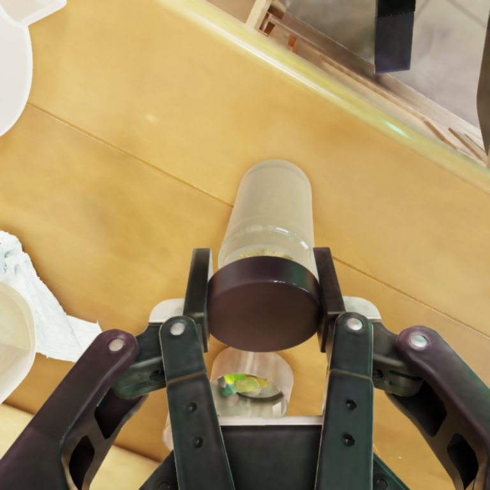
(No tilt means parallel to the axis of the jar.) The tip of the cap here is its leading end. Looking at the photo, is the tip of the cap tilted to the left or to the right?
To the left.
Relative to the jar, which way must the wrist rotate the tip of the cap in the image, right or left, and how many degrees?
Right, 7 degrees
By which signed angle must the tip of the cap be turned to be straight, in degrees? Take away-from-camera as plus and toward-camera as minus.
+10°
